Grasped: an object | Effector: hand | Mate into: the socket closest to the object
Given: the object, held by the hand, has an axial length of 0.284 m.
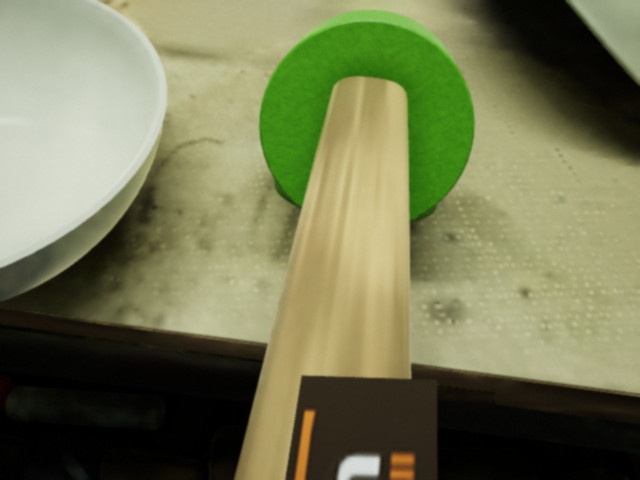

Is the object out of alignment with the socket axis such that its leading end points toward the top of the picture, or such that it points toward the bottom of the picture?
up

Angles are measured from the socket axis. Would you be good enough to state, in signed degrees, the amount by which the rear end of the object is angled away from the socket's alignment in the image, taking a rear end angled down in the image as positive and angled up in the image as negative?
+8.7°

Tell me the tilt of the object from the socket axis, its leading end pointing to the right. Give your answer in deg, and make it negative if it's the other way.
+0.6

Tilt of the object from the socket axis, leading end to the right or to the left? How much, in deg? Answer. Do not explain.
0.6° right

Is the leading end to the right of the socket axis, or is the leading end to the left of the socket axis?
right

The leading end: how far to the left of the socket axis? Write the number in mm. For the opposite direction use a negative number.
-1

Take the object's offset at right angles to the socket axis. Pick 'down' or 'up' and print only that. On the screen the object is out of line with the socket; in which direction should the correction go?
down

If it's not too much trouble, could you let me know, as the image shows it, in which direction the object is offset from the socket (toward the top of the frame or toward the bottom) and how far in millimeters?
Toward the top of the frame, 10 mm

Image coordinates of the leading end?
(368, 103)

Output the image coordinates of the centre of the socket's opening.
(365, 132)

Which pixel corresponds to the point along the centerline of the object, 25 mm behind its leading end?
(364, 139)

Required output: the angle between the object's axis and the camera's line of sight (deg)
21.3

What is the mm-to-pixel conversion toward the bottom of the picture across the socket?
3.3

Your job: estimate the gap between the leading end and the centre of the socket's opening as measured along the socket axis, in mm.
5

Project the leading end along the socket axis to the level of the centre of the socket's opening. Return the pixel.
(368, 100)
